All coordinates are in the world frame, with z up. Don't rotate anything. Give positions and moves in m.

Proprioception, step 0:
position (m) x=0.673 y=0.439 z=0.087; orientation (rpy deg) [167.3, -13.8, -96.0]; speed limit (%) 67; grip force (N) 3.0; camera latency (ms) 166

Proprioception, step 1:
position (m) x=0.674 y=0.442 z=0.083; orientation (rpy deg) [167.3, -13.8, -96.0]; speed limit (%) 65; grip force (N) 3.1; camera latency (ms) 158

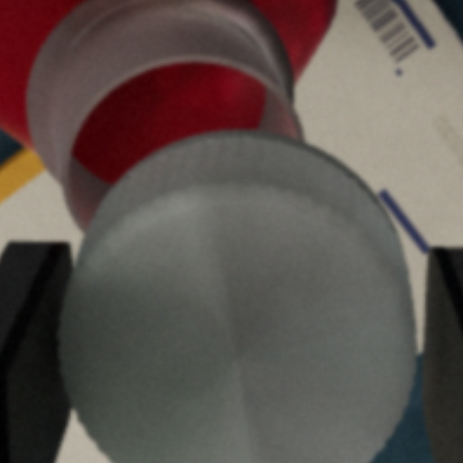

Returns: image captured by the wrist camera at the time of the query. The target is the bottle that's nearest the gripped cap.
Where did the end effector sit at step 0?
x=0.673 y=0.439 z=0.087

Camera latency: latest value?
158 ms

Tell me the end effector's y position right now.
0.442 m
